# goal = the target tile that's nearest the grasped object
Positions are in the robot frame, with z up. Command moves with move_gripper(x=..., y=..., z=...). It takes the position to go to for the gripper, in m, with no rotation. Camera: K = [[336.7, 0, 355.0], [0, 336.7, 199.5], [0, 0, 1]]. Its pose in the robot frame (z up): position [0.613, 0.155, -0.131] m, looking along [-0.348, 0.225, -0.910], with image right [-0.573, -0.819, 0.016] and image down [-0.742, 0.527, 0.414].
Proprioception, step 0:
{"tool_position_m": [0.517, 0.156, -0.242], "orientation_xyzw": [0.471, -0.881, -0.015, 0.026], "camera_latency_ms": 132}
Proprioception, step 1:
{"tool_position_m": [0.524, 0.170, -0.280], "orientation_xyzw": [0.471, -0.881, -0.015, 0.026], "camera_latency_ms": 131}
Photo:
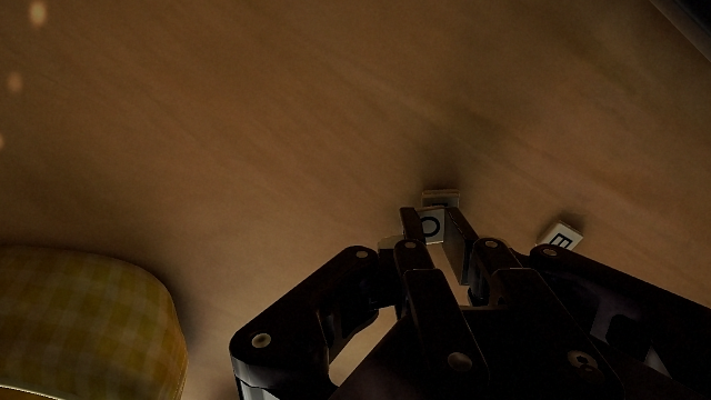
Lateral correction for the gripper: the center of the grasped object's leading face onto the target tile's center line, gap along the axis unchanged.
move_gripper(x=0.523, y=0.162, z=-0.280)
